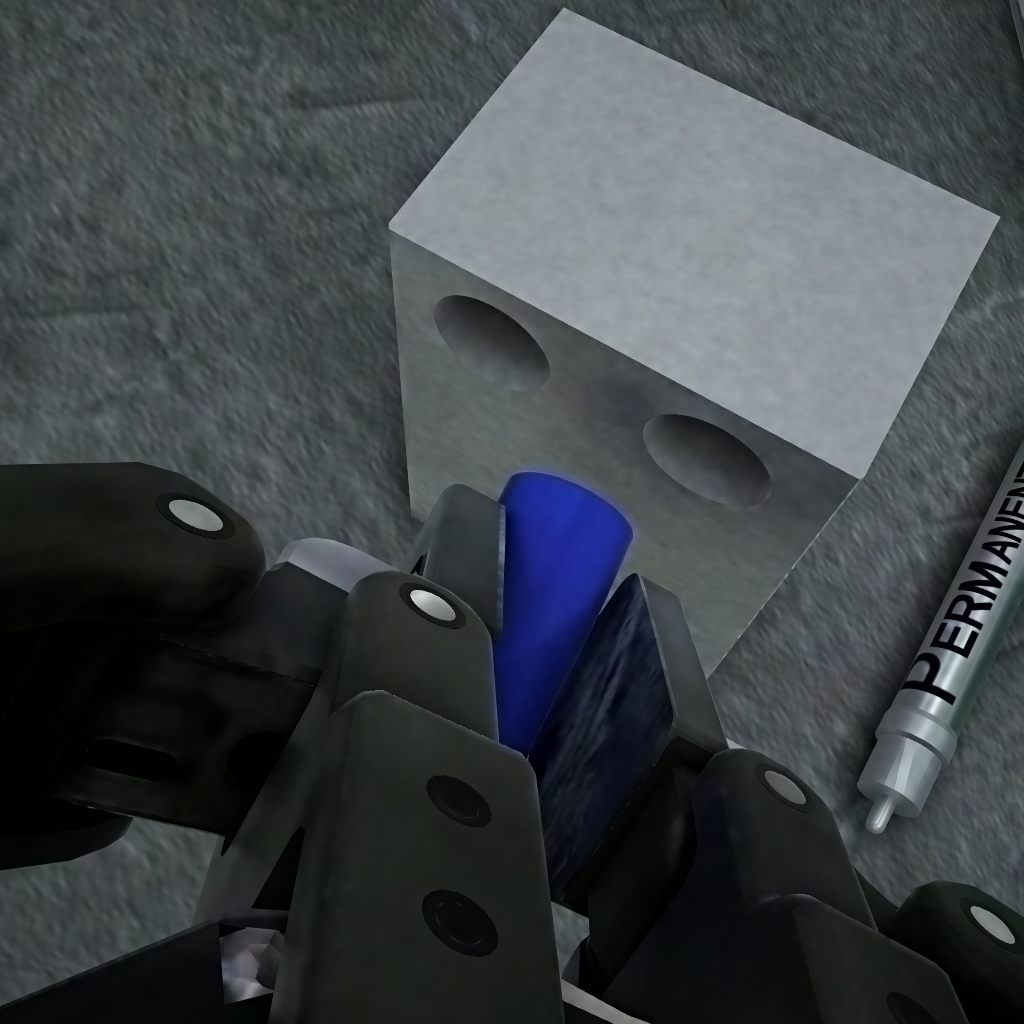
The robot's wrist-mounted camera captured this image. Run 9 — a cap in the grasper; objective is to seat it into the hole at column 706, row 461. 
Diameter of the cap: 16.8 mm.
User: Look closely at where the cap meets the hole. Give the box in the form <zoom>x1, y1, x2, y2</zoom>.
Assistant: <zoom>320, 200, 840, 720</zoom>
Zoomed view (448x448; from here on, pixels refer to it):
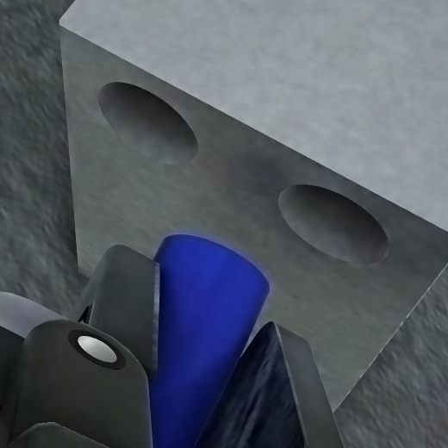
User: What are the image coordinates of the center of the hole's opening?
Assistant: (332, 225)
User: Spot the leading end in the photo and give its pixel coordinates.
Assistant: (217, 263)
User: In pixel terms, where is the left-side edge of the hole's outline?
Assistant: (280, 194)
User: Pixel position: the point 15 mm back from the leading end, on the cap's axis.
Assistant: (171, 357)
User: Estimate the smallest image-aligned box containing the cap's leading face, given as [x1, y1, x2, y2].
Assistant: [163, 231, 271, 293]
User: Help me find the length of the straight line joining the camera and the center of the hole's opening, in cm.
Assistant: 14.7 cm
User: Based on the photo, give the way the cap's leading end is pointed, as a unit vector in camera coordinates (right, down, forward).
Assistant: [0.43, -0.85, 0.30]
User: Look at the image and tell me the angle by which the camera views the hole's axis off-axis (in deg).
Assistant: 61
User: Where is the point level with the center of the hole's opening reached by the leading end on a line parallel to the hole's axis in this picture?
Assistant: (271, 178)
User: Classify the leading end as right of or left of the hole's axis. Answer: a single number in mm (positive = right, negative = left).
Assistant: -11.2
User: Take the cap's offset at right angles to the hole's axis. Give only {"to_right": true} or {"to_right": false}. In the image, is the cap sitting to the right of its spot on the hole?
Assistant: {"to_right": false}
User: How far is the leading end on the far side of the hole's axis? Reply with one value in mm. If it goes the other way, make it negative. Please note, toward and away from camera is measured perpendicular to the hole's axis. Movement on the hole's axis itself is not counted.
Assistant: -2.5
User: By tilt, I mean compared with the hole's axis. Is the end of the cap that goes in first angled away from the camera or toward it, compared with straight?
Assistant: toward
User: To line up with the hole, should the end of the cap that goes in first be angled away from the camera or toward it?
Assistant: away
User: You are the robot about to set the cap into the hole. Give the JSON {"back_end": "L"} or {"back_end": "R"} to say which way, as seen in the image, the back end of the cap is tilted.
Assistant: {"back_end": "R"}
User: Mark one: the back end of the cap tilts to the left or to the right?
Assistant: right
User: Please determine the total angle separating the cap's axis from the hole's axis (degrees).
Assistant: 7
